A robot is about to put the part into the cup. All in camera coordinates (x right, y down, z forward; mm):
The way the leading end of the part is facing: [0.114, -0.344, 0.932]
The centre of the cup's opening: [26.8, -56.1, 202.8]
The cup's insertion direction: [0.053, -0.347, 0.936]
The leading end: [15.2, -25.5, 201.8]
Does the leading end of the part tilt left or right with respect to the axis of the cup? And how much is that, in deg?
3.5 degrees right
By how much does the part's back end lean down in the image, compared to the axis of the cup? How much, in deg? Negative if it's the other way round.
-0.1
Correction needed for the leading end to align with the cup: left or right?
right
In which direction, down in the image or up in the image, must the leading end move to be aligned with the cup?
up
